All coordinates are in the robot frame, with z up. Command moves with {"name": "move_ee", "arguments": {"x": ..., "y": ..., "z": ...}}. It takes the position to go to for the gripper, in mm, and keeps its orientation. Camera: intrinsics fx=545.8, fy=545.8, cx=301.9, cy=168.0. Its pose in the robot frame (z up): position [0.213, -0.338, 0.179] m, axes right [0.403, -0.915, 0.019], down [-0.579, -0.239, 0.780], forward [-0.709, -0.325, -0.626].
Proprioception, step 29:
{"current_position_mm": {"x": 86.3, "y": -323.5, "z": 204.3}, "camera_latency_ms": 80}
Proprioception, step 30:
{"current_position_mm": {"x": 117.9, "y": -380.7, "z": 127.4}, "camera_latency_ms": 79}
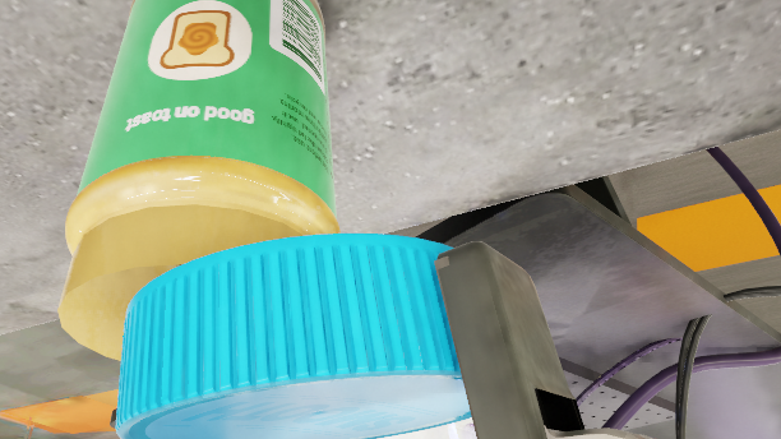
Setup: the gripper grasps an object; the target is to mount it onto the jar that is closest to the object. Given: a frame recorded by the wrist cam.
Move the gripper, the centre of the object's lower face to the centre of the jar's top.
{"name": "move_ee", "arguments": {"x": 83.2, "y": -366.4, "z": 119.6}}

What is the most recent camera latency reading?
79 ms

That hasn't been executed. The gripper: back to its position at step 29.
{"name": "move_ee", "arguments": {"x": 86.3, "y": -323.5, "z": 204.3}}

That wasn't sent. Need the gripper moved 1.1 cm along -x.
{"name": "move_ee", "arguments": {"x": 106.9, "y": -380.7, "z": 127.4}}
